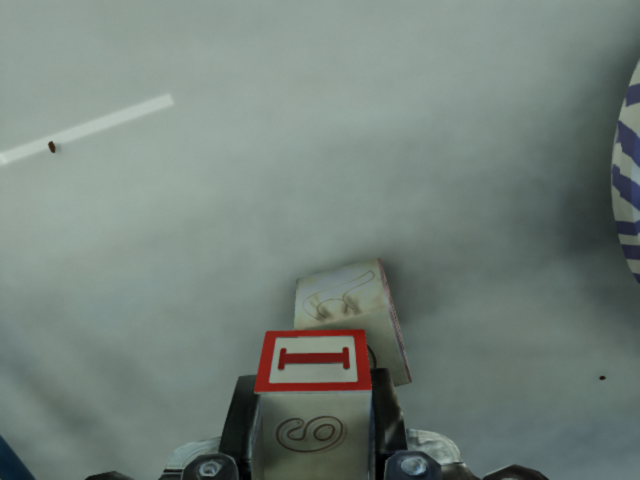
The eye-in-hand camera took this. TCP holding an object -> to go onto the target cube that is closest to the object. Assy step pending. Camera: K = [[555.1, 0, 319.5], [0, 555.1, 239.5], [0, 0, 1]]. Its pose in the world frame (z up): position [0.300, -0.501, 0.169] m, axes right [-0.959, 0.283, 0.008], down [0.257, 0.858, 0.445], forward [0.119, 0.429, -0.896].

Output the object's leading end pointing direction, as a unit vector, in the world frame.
[0.02, 0.08, -1.00]

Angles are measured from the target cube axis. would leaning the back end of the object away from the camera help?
yes

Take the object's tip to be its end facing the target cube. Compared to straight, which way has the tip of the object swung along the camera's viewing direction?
Away from the camera

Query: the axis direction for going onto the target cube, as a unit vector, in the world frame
[0.00, 0.00, -1.00]

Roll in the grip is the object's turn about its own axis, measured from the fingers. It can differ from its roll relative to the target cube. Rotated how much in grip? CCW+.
-2°

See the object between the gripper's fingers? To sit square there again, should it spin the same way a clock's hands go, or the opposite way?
It should spin the opposite way to a clock's hands, by 2°.

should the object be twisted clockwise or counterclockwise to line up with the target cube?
counterclockwise

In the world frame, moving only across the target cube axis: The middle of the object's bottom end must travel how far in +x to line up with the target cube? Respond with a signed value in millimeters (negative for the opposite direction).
-13

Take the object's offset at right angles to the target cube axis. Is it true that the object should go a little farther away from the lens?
No

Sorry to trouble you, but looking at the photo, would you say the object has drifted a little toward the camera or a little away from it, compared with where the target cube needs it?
away
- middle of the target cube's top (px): (354, 358)
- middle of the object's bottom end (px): (315, 372)
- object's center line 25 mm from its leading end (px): (314, 428)
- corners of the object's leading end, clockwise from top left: (265, 328), (364, 328), (361, 413), (268, 413)
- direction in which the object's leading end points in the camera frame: [0.00, -0.37, 0.93]
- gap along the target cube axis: 2 mm
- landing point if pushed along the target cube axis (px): (315, 367)
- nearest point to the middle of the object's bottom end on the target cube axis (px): (355, 363)
